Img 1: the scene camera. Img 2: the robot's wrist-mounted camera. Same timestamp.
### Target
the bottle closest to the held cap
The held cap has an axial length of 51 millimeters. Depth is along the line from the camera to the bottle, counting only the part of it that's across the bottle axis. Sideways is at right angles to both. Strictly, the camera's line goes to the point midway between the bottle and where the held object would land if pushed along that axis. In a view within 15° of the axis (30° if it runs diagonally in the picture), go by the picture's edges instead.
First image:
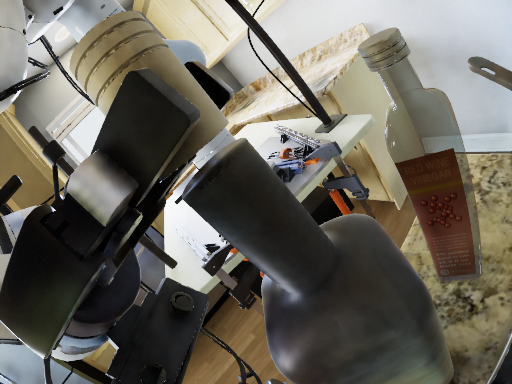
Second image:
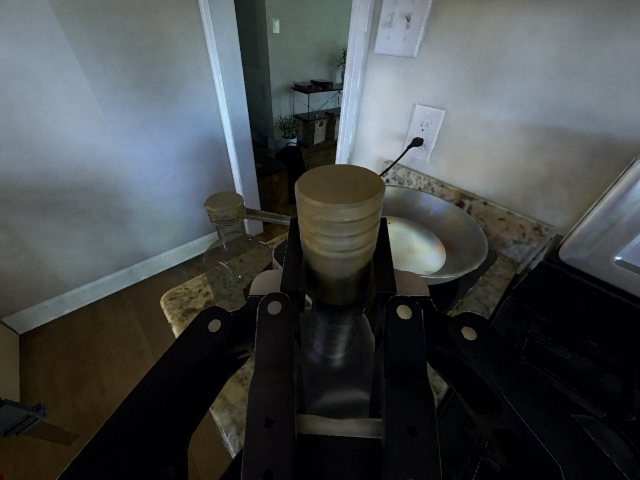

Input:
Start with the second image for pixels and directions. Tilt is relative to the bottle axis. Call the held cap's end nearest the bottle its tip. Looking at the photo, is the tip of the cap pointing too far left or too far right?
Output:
It's pointing too far right.
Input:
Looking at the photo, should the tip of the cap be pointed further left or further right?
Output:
It should be pointed further left.
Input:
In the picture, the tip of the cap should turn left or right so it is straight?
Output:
left
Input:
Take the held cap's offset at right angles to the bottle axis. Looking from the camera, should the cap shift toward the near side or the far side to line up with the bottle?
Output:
Far side
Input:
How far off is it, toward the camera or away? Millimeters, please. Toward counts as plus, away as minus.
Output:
+3 mm
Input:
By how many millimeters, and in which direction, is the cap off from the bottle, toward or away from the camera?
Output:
3 mm toward the camera
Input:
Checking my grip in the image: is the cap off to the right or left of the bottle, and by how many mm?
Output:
Left, 3 mm
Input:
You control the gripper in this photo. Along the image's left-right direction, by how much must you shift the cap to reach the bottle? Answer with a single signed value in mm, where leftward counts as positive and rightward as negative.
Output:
-3 mm
